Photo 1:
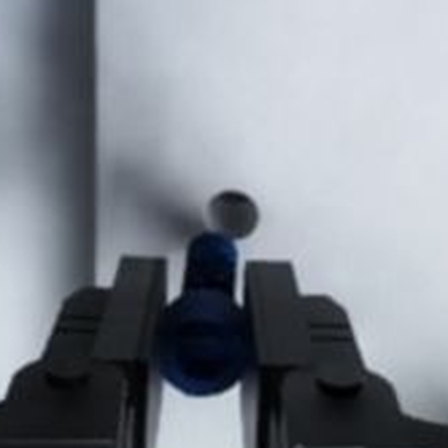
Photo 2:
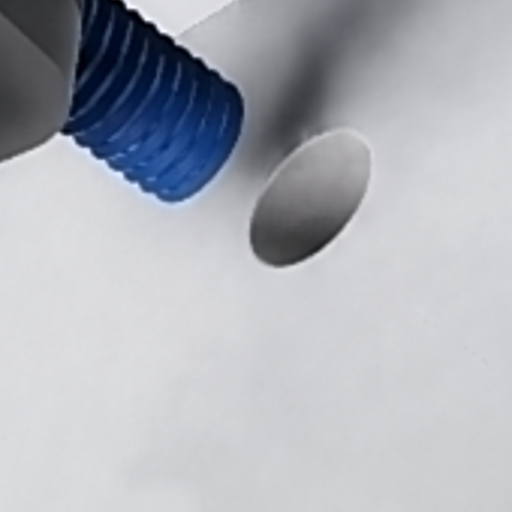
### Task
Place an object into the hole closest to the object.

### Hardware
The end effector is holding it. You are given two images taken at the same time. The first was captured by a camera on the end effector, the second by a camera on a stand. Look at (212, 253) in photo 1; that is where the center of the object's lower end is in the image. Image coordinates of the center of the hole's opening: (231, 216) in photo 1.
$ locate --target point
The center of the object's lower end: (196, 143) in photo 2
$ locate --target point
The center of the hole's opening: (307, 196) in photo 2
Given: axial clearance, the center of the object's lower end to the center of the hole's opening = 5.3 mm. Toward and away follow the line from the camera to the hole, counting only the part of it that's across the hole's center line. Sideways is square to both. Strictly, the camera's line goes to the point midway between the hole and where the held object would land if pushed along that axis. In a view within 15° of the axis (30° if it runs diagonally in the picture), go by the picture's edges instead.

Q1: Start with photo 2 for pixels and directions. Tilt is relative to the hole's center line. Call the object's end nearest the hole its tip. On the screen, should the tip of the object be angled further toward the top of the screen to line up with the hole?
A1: No
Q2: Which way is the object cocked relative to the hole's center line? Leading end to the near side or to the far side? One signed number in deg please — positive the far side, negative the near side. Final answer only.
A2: 0
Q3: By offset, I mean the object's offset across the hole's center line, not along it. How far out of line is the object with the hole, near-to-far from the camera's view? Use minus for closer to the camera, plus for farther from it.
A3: +4.7 mm
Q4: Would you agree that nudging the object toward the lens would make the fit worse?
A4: No
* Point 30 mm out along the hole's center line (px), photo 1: (221, 315)
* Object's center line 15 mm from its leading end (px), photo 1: (207, 305)
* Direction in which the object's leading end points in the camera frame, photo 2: [0.73, 0.53, 0.43]
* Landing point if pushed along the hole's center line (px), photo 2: (256, 190)
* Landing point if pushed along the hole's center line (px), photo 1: (214, 237)
